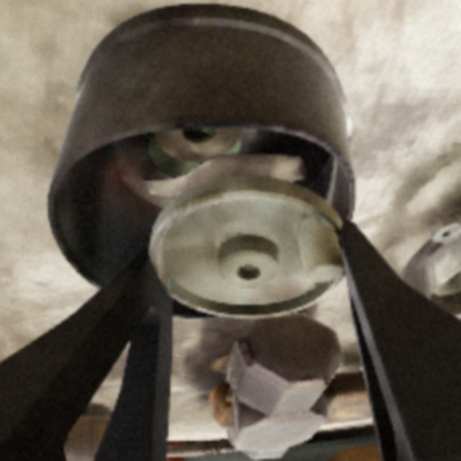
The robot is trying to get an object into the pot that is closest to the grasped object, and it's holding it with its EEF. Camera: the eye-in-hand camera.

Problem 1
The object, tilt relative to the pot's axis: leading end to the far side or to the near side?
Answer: far side

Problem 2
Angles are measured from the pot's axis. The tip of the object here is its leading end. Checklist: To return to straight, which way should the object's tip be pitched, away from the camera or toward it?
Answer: The tip should be pitched 5° toward the camera.

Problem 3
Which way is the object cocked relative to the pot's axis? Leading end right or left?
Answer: right

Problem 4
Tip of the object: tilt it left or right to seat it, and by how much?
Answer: Left by 10°
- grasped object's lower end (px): x=248, y=246
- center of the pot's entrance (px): x=202, y=239
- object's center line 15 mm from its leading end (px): x=246, y=298
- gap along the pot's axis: 0.0039 m
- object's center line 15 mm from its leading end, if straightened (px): x=259, y=300
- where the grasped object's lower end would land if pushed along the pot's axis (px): x=245, y=233
